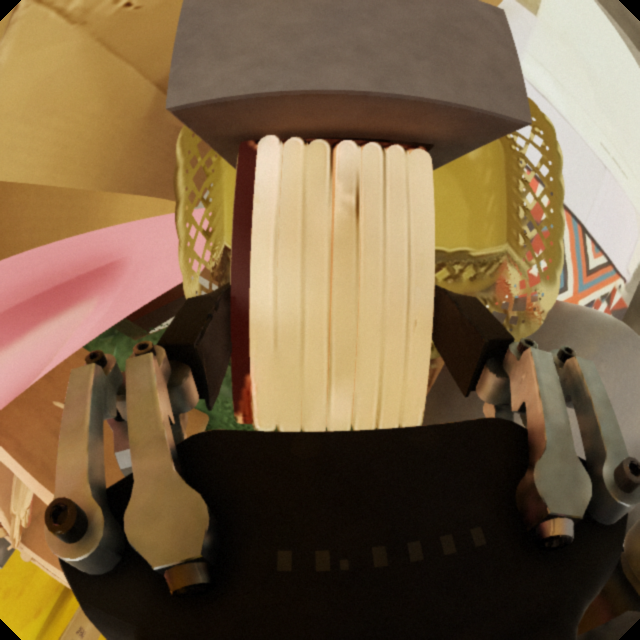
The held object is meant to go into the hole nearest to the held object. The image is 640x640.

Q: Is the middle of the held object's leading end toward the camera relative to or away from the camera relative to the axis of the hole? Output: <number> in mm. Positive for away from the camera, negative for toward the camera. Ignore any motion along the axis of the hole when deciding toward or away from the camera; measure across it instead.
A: -7.8
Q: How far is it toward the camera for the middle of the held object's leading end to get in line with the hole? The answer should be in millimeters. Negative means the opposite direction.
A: -7.8
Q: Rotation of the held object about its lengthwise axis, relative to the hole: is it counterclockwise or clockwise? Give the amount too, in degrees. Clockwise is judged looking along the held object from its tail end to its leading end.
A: Clockwise, 1 degree
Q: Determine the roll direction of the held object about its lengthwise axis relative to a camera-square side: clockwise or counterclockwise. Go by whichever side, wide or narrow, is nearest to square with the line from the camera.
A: Clockwise
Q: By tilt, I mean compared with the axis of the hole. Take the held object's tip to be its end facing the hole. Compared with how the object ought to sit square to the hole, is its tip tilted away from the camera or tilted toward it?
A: Away from the camera
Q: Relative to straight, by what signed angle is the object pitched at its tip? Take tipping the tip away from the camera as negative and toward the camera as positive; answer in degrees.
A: -9°
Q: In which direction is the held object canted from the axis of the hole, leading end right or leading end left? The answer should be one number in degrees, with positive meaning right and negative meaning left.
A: 1
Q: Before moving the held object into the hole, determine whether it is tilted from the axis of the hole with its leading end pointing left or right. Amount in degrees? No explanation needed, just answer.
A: Right, 1 degree
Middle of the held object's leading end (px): (329, 170)
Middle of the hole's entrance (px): (336, 161)
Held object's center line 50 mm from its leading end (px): (328, 272)
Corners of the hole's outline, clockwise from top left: (243, 142), (437, 145), (391, 177), (269, 178)
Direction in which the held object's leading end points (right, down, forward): [0.01, -0.99, -0.11]
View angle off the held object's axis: 68 degrees
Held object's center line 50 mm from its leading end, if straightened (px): (331, 272)
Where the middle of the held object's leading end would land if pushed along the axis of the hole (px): (328, 157)
